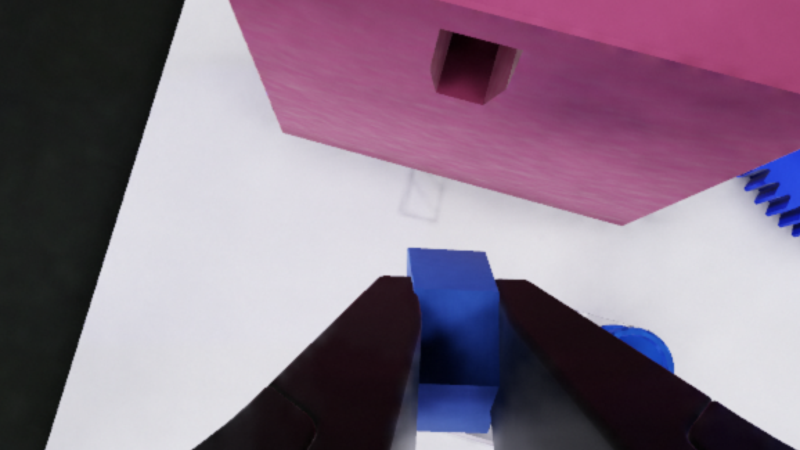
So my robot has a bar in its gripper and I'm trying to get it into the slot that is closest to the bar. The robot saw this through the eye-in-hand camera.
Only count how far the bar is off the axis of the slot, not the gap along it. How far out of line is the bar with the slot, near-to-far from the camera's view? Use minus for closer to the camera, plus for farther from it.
-3 mm
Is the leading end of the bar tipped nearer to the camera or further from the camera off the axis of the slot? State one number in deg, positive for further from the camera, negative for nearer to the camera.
1
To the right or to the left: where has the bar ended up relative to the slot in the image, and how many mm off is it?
To the right, 3 mm
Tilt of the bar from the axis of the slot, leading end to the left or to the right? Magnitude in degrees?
Left, 15°
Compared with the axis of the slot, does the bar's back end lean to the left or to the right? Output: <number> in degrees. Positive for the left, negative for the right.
-15
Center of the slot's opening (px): (470, 72)
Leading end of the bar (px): (447, 247)
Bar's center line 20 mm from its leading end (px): (447, 419)
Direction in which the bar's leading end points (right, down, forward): [0.02, -0.98, 0.19]
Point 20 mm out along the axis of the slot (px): (428, 224)
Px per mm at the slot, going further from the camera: 2.3
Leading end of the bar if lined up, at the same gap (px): (423, 243)
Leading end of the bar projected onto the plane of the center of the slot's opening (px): (494, 71)
